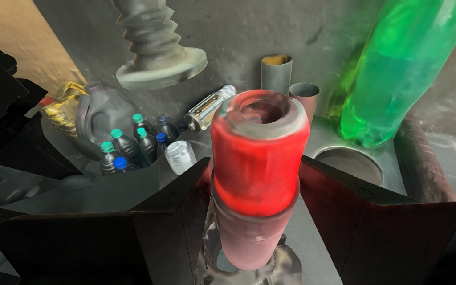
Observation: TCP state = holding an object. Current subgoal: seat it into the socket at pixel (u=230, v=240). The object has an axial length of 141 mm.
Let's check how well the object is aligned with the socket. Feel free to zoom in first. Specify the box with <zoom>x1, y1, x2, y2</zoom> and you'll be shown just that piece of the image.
<zoom>150, 35, 400, 285</zoom>
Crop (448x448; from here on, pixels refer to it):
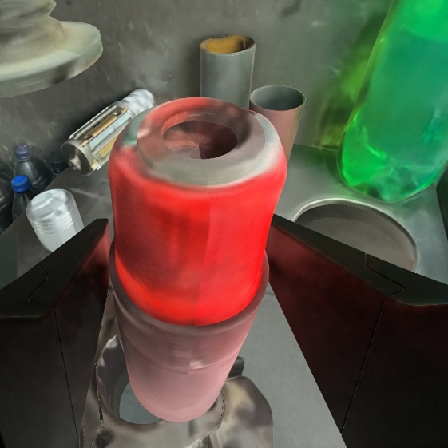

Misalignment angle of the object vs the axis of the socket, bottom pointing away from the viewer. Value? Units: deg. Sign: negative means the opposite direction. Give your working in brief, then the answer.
Bottom at (174, 367)
50 mm back along its center line: (179, 322)
If it were straight, that would be at (168, 321)
The difference has a component of 4.0 px toward the viewer
At about 2.48 px/mm, that's 4.0 / 2.48 = 1.6 mm
Its top leans asin(1.6 / 50) = 2° that way, so its bottom points away from the viewer
=> 2

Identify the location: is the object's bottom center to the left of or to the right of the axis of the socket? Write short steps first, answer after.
Bottom at (174, 367), socket at (143, 368)
Gap along the axis ≈ 4.2 mm
Pushed straight in, it lands at (175, 370)
Its miss has a component of 30.7 px to the right
Scale that way ≈ 1.98 px/mm
Offset = 30.7 / 1.98 = 15.5 mm
=> right

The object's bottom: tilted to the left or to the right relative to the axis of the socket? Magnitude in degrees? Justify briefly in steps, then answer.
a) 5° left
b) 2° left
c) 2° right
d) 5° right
Bottom at (174, 367)
50 mm back along its center line: (179, 322)
If it were straight, that would be at (168, 321)
The difference has a component of 10.1 px to the right
At about 2.54 px/mm, that's 10.1 / 2.54 = 4.0 mm
Its top leans asin(4.0 / 50) = 5° that way, so its bottom points to the left
=> a

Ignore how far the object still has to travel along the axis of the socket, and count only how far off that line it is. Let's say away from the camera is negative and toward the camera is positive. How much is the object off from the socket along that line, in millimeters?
+4.3 mm
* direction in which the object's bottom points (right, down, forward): [0.03, 0.71, 0.71]
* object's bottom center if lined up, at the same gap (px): (142, 365)
